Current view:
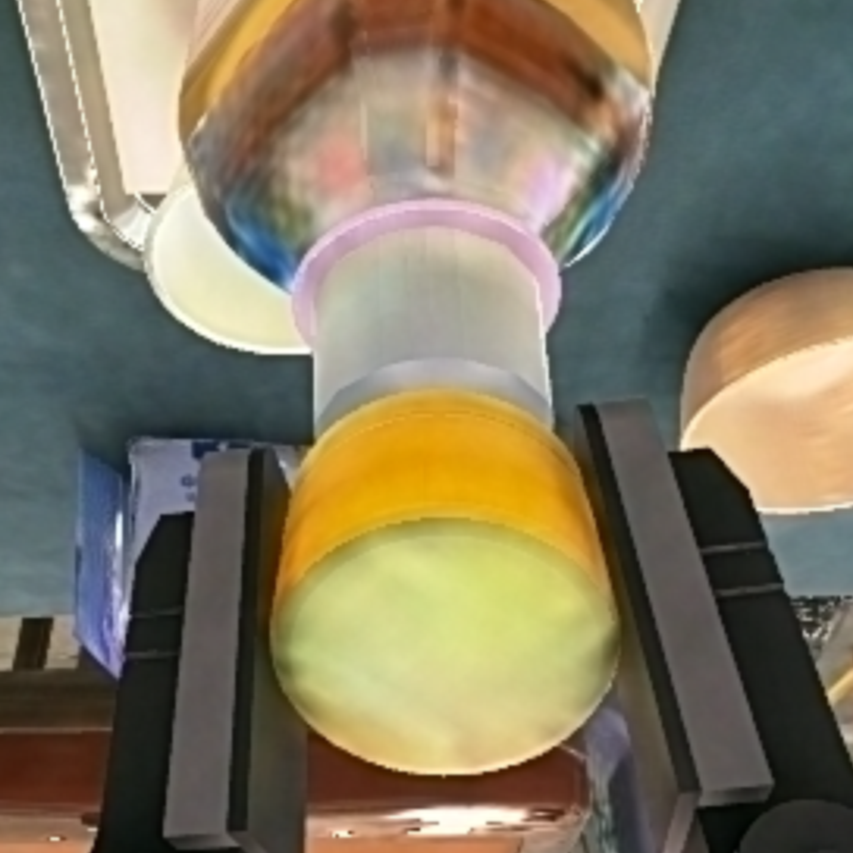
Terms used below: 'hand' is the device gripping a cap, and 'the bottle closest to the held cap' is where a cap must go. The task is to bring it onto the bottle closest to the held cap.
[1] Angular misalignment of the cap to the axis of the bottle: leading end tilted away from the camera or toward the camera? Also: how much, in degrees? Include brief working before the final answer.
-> If it were straight, the cap would be seen about 60° from end-on
It's seen about 37° from end-on
Its rear end leans 60 - 37 = 23° toward the camera, so its leading end points away from the camera
=> Away, 23 deg
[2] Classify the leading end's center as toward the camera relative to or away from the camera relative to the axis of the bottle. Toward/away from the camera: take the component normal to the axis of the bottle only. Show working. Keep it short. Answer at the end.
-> Leading end at (436, 516), bottle at (433, 433)
Gap along the axis ≈ 9.4 mm
Pushed straight on, it lands at (431, 444)
Its miss has a component of 10.5 px away from the camera
Scale that way ≈ 4.96 px/mm
Offset = 10.5 / 4.96 = 2.1 mm
=> Away
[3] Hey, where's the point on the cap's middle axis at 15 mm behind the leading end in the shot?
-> (443, 613)
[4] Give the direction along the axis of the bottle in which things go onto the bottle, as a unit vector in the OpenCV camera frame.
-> [0.00, -0.75, 0.66]
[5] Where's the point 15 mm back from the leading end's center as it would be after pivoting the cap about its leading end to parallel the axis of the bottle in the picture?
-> (447, 651)
